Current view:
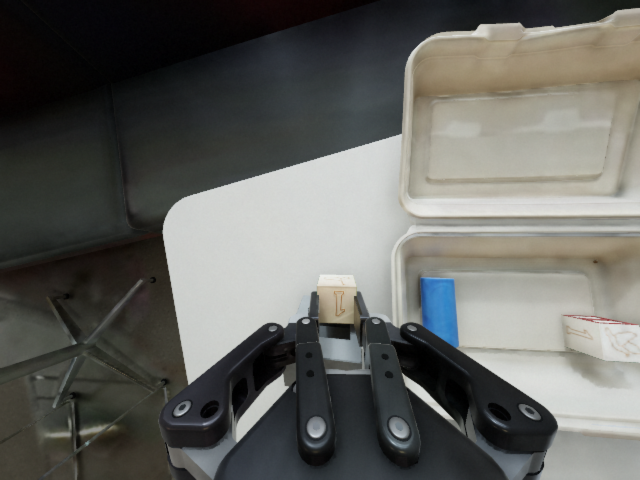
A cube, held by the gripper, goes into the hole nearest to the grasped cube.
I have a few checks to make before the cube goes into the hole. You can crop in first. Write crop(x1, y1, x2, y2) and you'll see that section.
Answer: crop(290, 250, 390, 350)
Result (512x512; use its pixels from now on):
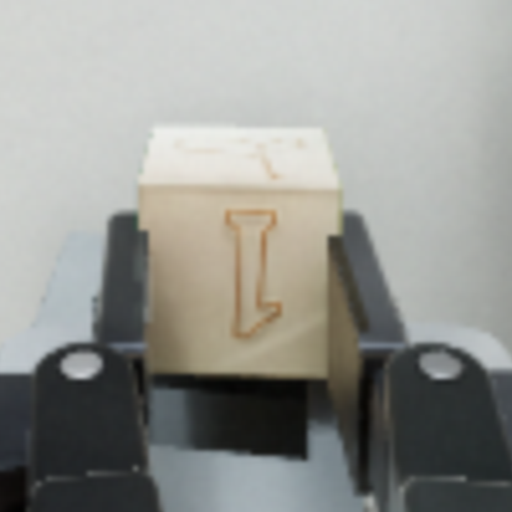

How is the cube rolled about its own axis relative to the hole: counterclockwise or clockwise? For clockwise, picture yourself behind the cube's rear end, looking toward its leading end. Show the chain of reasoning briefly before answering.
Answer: Across its leading end, its midline runs from [147, 327] to [330, 332]
Matched to the hole, that would run from [147, 324] to [330, 335]
So it's rolled about 4° counterclockwise
=> counterclockwise

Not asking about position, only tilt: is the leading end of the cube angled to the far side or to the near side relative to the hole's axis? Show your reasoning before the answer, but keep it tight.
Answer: Leading end at [238, 329]
20 mm back along its center line: [237, 211]
If it were straight, that would be at [238, 225]
The difference has a component of 17.0 px to the far side
At about 3.67 px/mm, that's 17.0 / 3.67 = 4.6 mm
Its rear end leans asin(4.6 / 20) = 13° that way, so its leading end points to the near side
=> near side

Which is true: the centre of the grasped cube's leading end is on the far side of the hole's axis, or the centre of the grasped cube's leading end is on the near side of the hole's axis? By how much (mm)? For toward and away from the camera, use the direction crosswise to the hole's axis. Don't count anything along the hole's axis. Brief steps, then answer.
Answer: Leading end at [238, 329], hole at [213, 375]
Gap along the axis ≈ 5.3 mm
Pushed straight in, it lands at [238, 355]
Its miss has a component of 19.8 px to the far side
Scale that way ≈ 4.4 px/mm
Offset = 19.8 / 4.4 = 4.5 mm
=> far side, 4.5 mm

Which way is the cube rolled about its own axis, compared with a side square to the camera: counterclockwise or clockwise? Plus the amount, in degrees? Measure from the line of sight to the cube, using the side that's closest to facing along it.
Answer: 0°

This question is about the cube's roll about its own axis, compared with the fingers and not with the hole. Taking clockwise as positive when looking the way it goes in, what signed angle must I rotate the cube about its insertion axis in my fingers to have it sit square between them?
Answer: -3°

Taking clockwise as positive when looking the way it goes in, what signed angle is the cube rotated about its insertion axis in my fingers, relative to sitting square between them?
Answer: 3°
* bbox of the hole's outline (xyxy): [100, 305, 311, 461]
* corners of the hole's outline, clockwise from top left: [135, 305], [311, 318], [309, 461], [100, 440]
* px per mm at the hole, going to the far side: 4.5
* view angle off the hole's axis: 48°
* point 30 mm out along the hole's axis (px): [212, 216]
